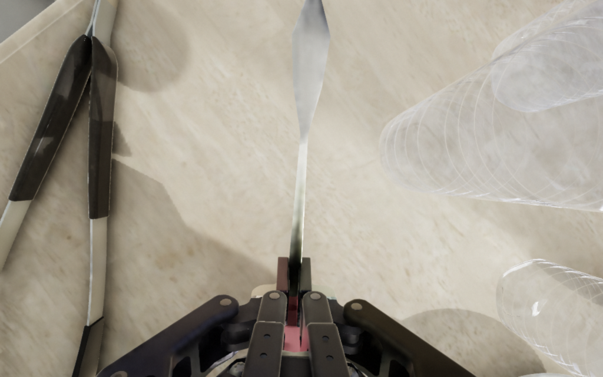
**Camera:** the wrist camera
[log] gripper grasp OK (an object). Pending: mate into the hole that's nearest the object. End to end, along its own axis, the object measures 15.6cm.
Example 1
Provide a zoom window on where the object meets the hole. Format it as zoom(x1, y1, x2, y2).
zoom(250, 240, 350, 340)
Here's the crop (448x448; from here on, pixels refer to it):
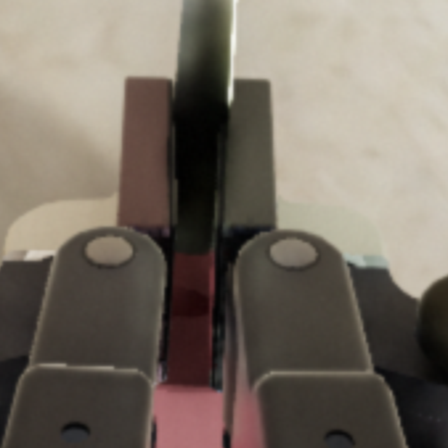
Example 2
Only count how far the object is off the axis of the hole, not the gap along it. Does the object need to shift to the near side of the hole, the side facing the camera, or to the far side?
far
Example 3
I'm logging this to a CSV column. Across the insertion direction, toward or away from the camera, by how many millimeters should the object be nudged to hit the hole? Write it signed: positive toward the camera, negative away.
-1.6
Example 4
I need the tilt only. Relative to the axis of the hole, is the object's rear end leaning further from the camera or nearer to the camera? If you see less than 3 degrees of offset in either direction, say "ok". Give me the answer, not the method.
further
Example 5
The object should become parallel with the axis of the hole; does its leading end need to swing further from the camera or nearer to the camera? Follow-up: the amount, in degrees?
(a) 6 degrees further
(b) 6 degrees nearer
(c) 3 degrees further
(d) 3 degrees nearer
a
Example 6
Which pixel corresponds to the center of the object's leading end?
(191, 252)
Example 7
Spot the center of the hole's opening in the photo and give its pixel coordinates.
(171, 301)
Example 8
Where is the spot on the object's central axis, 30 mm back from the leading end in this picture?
(206, 40)
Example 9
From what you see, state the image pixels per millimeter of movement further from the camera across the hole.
5.3
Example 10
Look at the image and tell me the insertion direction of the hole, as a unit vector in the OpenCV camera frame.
[-0.07, 0.94, 0.33]
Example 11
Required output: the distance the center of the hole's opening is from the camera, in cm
19.5 cm
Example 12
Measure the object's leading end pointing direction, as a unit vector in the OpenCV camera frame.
[-0.07, 0.97, 0.23]
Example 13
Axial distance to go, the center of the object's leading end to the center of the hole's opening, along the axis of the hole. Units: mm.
9.4 mm
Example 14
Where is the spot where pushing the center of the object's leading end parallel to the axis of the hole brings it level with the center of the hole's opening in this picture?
(187, 310)
